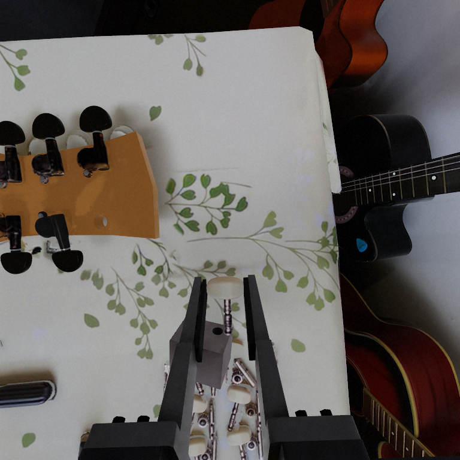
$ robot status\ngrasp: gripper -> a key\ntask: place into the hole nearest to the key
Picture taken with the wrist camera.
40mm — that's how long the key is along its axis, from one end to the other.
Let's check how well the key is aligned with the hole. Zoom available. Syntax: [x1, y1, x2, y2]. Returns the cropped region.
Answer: [180, 270, 280, 370]
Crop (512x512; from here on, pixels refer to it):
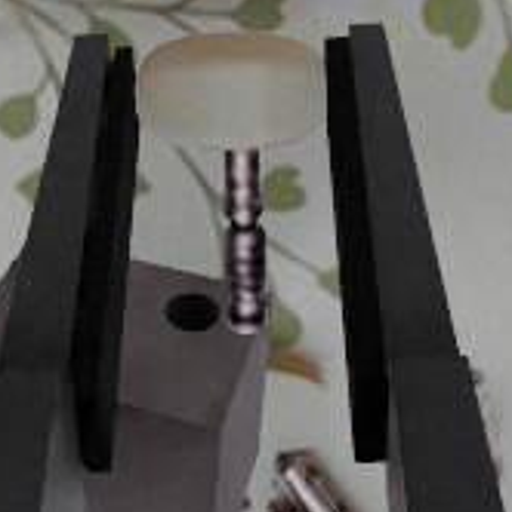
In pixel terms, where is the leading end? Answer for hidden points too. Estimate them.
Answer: (247, 321)
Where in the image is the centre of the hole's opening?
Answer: (192, 312)
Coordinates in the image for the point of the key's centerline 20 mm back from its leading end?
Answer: (241, 182)
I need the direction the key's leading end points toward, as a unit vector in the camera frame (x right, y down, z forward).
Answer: [0.04, 0.97, 0.25]
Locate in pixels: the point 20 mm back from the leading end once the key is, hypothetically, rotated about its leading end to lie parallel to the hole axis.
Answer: (258, 189)
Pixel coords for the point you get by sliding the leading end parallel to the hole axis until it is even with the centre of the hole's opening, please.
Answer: (245, 344)
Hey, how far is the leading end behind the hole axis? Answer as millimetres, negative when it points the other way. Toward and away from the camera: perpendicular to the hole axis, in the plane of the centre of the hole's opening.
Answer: -5.1
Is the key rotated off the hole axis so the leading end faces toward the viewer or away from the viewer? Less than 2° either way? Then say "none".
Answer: toward
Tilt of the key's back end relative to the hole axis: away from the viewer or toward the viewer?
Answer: away
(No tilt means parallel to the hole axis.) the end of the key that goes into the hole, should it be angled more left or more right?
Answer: left
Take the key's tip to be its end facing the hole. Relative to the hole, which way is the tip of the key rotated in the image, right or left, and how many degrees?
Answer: Right, 6 degrees
